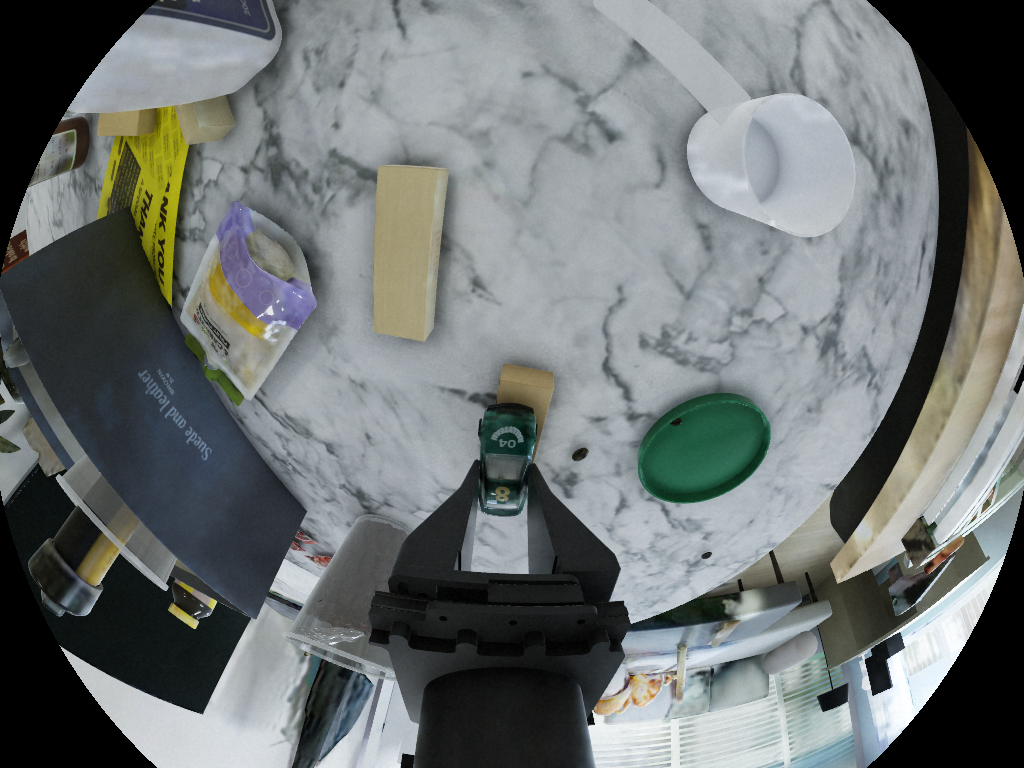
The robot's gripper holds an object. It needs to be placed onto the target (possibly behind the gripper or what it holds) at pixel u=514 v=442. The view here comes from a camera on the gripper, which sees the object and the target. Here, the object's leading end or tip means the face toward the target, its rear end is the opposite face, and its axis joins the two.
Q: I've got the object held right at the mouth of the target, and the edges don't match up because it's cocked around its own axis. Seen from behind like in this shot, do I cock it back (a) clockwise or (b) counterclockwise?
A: a
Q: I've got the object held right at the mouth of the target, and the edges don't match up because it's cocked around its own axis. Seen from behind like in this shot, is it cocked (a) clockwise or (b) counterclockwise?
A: b
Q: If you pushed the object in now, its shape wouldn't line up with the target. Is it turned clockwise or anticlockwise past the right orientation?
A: It's turned anticlockwise past it.
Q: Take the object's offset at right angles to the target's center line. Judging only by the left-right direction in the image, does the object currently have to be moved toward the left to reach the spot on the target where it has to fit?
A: No
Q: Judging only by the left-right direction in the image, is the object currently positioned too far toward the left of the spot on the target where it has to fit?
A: Yes
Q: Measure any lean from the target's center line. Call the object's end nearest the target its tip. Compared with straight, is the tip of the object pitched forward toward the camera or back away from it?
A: The tip is pitched back away from the camera.
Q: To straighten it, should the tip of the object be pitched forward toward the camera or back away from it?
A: The tip should be pitched forward toward the camera.
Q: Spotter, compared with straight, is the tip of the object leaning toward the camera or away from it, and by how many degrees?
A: Away from the camera, 3°
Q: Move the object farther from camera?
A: No
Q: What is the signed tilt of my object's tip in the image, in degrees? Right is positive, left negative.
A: -6°
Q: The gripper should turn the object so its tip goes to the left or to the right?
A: So the tip goes to the right.
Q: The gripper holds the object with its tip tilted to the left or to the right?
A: The tip is tilted to the left.
